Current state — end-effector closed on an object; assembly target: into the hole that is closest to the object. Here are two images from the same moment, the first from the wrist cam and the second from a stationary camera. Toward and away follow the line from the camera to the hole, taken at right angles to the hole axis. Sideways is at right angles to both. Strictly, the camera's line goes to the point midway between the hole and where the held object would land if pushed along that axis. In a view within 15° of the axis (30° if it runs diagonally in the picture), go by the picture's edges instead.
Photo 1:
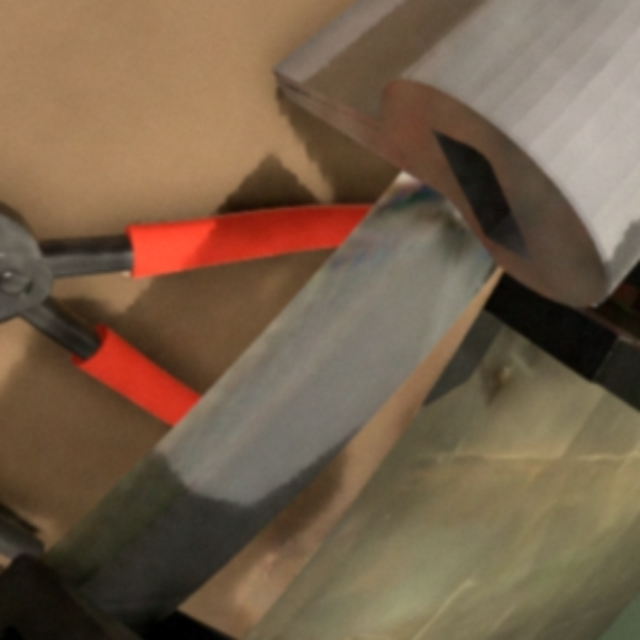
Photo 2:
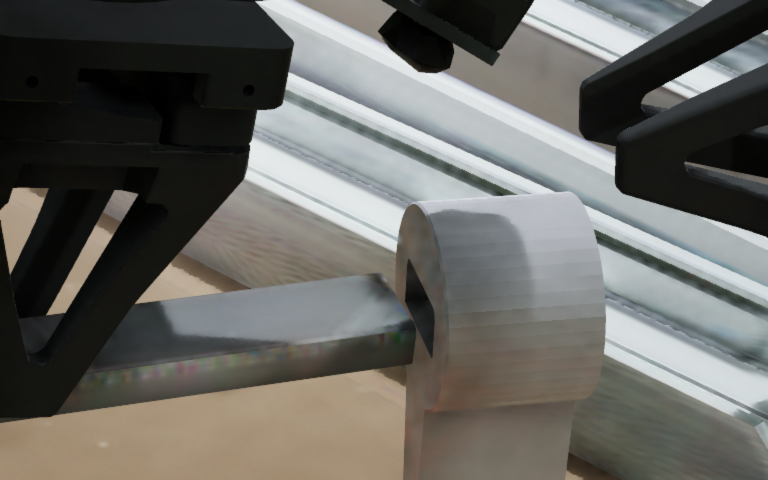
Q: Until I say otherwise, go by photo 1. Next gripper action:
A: Tilt the object's rear end 8 degrees up in the image and 5 degrees towards the camera, pivoting on its leading end. Roll it 6 degrees counterclockwise, as seen from its rear end. Move the object 1.6 mm towards the camera. Then guide it straight in.
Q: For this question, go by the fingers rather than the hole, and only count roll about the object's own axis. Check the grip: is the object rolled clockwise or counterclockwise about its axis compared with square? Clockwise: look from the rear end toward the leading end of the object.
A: clockwise
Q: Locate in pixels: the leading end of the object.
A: (455,223)
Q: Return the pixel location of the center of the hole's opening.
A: (485,200)
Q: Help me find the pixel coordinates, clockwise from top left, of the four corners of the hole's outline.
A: (430,127), (485,153), (535,266), (485,236)
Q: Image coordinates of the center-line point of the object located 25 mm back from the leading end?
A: (352,346)
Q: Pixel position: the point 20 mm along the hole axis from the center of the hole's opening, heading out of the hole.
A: (394,287)
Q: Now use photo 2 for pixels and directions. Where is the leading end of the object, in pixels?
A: (396,315)
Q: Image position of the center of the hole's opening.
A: (419,306)
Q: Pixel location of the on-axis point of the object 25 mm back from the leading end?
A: (297,329)
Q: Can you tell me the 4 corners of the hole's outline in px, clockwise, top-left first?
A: (407,254), (435,312), (432,360), (404,301)
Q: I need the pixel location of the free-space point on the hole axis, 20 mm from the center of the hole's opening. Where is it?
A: (336,313)
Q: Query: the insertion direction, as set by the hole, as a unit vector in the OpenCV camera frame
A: [0.97, -0.07, 0.22]
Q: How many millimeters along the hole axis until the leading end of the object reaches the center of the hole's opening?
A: 5.7 mm
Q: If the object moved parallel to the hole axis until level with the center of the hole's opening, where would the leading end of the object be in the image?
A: (420,314)
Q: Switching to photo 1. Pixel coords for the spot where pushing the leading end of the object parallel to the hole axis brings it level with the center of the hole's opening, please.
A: (480,199)
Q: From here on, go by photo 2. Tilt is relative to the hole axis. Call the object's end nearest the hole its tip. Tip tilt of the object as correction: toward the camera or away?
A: As correction, the tip should be tilted 9° toward the camera.
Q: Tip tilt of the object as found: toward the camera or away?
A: As found, the tip is tilted 9° away from the camera.
